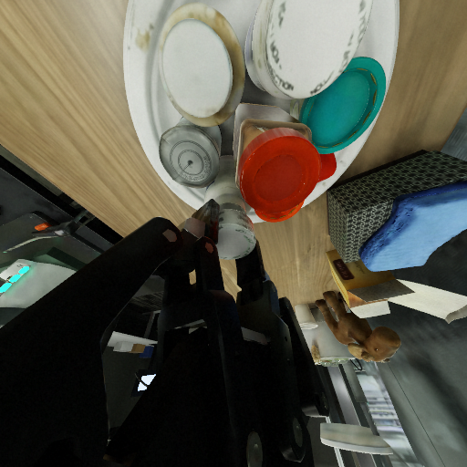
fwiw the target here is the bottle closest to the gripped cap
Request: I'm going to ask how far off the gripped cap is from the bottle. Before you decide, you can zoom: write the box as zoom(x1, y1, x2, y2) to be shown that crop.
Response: zoom(170, 170, 270, 270)
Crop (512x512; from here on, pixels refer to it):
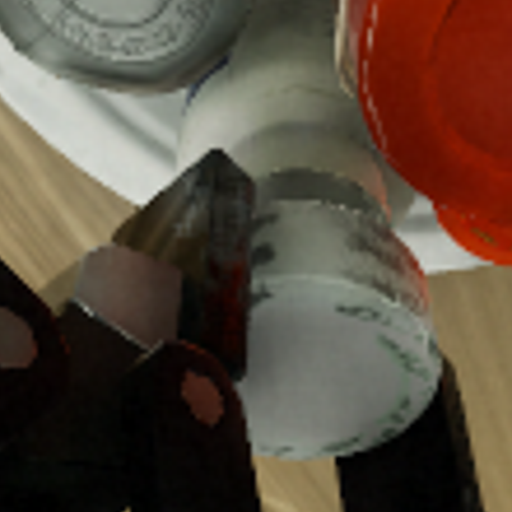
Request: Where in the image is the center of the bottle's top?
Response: (300, 246)
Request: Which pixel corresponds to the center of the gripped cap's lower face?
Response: (300, 294)
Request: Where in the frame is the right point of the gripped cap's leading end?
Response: (425, 295)
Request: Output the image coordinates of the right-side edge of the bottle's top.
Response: (394, 246)
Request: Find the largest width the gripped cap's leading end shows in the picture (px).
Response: 250 px
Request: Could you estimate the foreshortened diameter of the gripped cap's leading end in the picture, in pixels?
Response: 177 px
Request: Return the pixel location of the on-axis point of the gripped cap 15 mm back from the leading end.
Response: (299, 370)
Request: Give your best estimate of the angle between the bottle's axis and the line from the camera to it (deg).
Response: 40°
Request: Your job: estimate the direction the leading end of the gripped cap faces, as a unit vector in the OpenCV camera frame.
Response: [-0.01, -0.74, 0.68]
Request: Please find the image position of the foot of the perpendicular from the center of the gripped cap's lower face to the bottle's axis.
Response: (300, 307)
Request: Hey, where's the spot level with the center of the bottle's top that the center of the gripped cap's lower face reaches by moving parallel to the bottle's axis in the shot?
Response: (300, 233)
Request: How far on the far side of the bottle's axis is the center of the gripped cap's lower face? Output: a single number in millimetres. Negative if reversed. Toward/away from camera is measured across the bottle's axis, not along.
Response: -3
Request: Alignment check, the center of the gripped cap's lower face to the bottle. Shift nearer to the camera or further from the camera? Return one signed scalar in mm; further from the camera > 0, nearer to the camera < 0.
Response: 3
